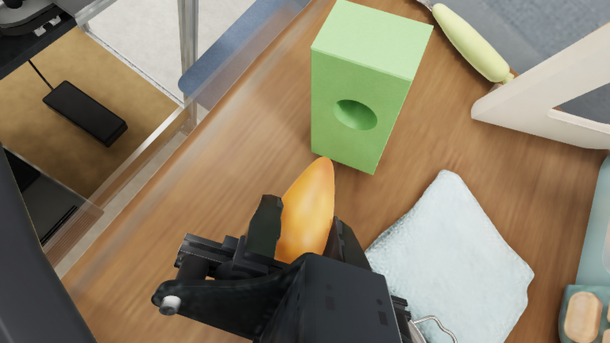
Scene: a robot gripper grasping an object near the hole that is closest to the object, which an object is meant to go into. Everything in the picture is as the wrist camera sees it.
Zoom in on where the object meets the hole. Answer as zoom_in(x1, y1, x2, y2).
zoom_in(210, 50, 430, 270)
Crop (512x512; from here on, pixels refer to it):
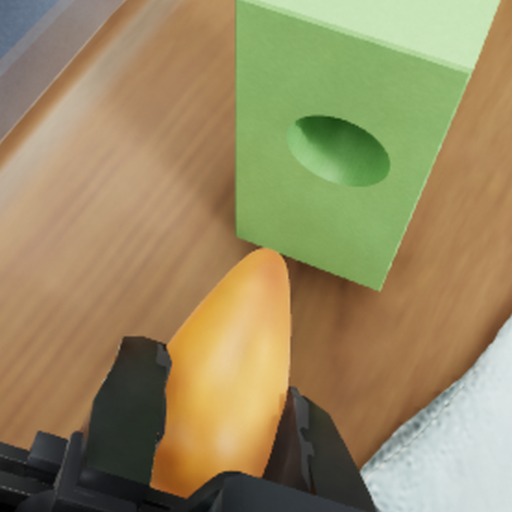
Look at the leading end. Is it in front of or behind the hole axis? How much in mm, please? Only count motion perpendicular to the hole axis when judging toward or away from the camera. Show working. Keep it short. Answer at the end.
Leading end at (272, 249), hole at (337, 152)
Gap along the axis ≈ 25.1 mm
Pushed straight in, it lands at (312, 163)
Its miss has a component of 20.2 px away from the viewer
Scale that way ≈ 2.37 px/mm
Offset = 20.2 / 2.37 = 8.5 mm
Answer: behind, 8.5 mm
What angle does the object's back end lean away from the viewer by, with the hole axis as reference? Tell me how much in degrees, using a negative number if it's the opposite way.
12
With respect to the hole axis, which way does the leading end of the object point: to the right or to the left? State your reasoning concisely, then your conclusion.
Leading end at (272, 249)
50 mm back along its center line: (191, 459)
If it were straight, that would be at (179, 451)
The difference has a component of 14.5 px to the right
At about 4.76 px/mm, that's 14.5 / 4.76 = 3.0 mm
Its back end leans asin(3.0 / 50) = 3° that way, so its leading end points to the left
Answer: left
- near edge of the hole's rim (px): (351, 122)
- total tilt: 12°
